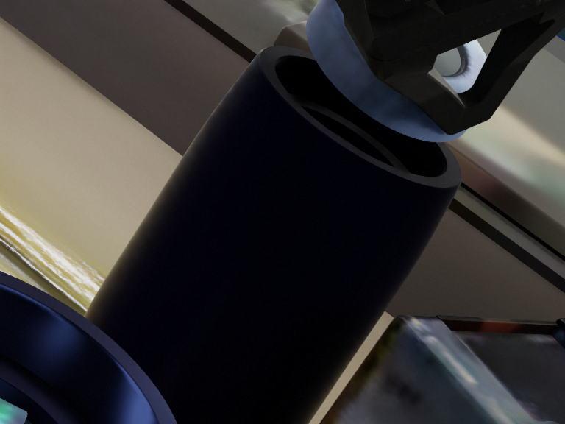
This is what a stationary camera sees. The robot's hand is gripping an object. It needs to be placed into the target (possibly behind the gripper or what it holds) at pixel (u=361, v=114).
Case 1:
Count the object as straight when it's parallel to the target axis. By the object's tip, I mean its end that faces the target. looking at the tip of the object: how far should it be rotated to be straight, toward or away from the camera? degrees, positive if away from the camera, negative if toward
-14°
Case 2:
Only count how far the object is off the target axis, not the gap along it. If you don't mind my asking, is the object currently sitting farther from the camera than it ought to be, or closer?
farther
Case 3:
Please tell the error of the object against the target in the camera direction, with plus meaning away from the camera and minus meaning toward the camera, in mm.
+3.2 mm
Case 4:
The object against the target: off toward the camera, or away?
away
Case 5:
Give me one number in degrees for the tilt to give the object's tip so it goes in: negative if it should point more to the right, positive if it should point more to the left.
-4°
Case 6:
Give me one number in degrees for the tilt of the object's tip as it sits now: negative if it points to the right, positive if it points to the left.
+4°
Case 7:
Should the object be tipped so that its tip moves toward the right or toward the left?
Its tip should move toward the right.
